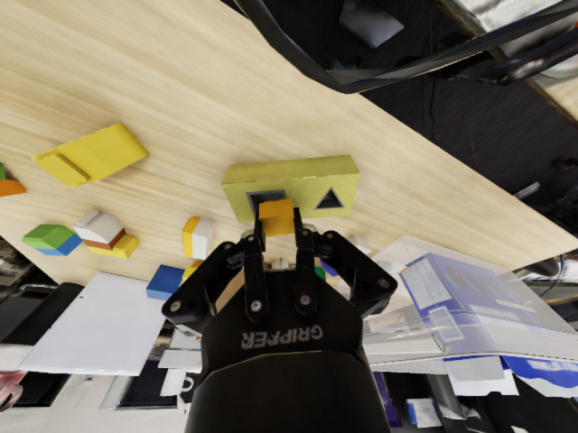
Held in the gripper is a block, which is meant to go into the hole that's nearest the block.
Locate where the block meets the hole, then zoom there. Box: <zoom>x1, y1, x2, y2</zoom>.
<zoom>220, 140, 320, 240</zoom>
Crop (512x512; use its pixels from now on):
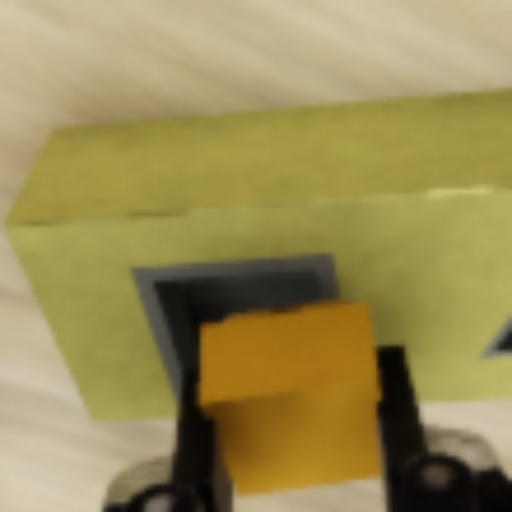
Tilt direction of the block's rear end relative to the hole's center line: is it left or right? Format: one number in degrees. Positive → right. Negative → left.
7
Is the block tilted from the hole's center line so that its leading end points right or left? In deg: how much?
left, 7°
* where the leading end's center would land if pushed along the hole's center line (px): [297, 340]
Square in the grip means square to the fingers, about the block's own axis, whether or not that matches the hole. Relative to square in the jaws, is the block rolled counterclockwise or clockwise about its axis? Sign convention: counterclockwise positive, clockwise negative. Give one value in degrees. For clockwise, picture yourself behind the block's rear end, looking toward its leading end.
4
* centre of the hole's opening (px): [249, 337]
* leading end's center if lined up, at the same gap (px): [247, 346]
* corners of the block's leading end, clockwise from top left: [218, 315], [352, 296], [366, 380], [247, 397]
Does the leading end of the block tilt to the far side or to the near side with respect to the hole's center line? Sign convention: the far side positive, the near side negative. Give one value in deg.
-5
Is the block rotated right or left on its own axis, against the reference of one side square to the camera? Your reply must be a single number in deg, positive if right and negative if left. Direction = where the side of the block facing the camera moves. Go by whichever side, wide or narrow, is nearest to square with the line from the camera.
-7
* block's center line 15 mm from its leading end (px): [300, 406]
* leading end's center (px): [296, 349]
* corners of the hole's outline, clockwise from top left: [152, 281], [316, 269], [336, 388], [190, 396]
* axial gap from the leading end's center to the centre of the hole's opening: 2.9 mm
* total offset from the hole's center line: 10.1 mm
